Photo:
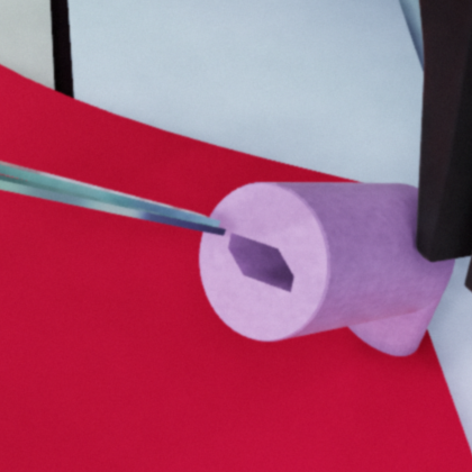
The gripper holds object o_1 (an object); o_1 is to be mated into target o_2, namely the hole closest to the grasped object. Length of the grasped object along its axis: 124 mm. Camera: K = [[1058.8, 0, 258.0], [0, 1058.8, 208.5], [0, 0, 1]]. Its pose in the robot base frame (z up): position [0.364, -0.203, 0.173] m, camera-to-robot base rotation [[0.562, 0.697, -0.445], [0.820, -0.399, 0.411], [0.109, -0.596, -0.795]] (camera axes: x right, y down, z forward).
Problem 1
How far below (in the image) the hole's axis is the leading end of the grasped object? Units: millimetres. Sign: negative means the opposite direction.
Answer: -6.0
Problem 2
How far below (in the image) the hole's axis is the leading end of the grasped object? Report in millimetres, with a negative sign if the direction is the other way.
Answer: -6.0
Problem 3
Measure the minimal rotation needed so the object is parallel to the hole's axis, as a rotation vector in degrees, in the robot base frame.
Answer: [8, 3, 4]
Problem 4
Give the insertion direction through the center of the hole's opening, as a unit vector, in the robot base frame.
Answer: [-0.05, 0.82, -0.57]
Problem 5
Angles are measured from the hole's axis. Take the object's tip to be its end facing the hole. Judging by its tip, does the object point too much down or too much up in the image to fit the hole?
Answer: down
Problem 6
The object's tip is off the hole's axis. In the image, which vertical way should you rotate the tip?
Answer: Up
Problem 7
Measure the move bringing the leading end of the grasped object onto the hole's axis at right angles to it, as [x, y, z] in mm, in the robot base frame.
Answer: [7.9, 0.3, -0.2]
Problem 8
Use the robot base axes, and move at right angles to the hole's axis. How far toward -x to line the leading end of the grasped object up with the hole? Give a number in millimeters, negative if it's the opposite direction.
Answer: -7.9
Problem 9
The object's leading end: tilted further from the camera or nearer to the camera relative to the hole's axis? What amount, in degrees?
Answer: 3 deg further
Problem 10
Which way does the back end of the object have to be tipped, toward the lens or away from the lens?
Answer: Away from the lens
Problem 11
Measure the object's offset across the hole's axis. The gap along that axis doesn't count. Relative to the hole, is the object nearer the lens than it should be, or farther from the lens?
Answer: Farther
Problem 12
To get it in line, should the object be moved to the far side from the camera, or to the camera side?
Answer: To the camera side, 5.3 mm.
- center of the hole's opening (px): (260, 262)
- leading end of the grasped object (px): (210, 224)
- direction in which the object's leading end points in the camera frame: [0.54, 0.15, 0.83]
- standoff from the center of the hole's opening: 4.4 mm
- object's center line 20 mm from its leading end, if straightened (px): (113, 228)
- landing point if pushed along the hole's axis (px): (228, 223)
